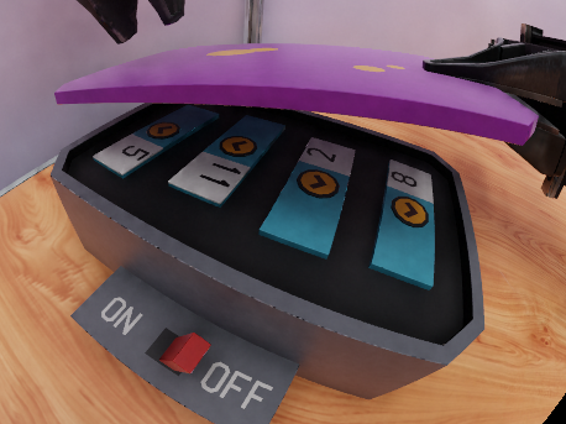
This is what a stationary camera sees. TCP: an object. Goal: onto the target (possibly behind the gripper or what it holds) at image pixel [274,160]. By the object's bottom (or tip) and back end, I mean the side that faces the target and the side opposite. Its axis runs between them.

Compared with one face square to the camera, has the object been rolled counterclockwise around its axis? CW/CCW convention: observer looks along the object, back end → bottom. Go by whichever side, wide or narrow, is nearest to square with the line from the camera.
no
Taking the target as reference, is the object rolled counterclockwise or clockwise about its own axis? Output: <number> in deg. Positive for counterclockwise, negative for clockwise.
7
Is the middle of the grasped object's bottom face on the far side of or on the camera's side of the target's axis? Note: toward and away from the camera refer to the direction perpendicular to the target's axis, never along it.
far side
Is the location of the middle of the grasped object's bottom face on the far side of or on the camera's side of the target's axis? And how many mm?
27.1 mm to the far side
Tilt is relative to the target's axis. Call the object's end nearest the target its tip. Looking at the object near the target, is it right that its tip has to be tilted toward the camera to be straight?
No
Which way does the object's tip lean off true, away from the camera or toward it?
Toward
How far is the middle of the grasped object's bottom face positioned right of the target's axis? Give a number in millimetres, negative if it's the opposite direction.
-2.4
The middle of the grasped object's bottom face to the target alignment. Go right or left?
right
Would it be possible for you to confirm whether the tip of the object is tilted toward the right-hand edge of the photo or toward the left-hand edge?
It is tilted toward the right-hand edge.
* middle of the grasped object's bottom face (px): (280, 66)
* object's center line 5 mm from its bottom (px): (280, 56)
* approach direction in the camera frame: [-0.03, 0.81, 0.59]
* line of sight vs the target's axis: 56°
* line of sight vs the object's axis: 81°
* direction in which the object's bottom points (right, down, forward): [0.07, 0.86, 0.50]
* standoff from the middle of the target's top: 36.2 mm
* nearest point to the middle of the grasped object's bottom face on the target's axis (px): (284, 84)
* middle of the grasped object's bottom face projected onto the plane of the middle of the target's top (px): (273, 131)
